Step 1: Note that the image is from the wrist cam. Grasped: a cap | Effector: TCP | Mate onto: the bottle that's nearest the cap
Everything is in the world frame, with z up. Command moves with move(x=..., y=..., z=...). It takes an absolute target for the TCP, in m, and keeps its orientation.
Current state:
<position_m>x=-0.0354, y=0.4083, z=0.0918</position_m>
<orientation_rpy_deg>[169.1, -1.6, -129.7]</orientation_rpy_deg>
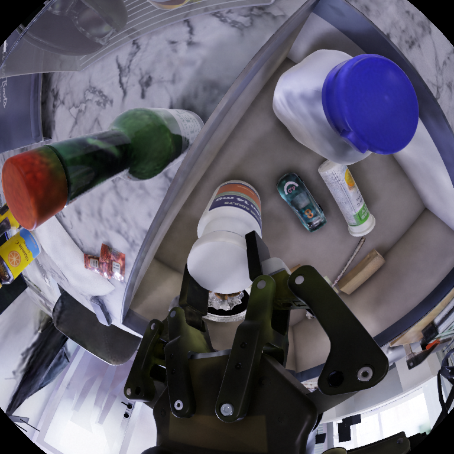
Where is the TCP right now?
x=-0.0354, y=0.4083, z=0.0918
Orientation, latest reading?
[169.1, -1.6, -129.7]
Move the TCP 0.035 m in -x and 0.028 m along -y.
move(x=-0.0704, y=0.3803, z=0.0918)
